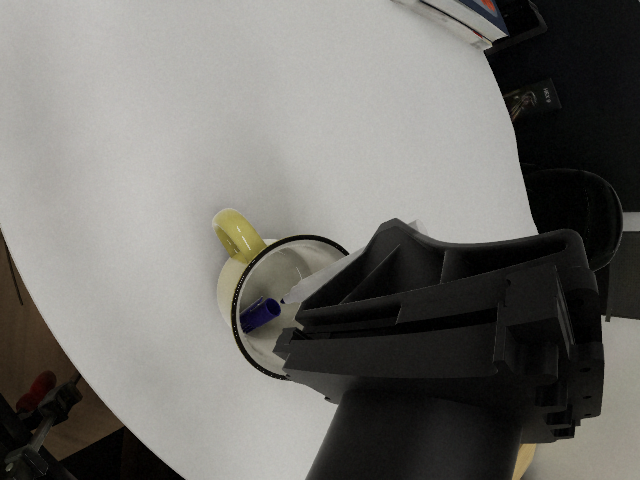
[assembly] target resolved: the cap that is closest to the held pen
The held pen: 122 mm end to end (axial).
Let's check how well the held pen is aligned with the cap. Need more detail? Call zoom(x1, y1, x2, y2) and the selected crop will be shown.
zoom(230, 240, 330, 340)
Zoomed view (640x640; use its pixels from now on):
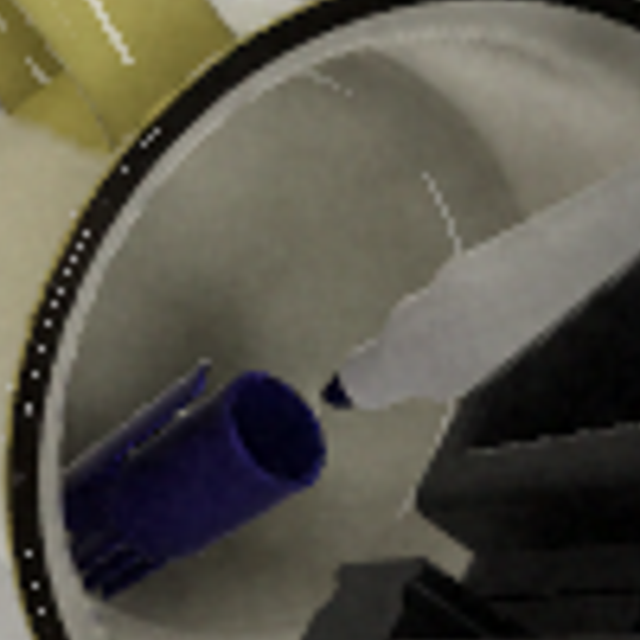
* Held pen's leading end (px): [325, 399]
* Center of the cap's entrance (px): [276, 429]
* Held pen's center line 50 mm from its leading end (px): [622, 253]
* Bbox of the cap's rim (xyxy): [232, 379, 318, 480]
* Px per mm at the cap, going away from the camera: 5.5
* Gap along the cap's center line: 5.4 mm
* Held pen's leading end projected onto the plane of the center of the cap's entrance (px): [297, 418]
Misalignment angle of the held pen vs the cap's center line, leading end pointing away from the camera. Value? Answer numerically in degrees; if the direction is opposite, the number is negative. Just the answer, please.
9
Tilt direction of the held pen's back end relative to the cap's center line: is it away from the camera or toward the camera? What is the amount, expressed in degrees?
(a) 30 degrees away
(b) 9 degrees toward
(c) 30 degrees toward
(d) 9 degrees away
b
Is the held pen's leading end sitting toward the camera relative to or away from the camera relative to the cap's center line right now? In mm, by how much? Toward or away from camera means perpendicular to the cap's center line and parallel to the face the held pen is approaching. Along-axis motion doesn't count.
Away, 4.4 mm
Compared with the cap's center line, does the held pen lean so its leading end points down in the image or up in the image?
Up
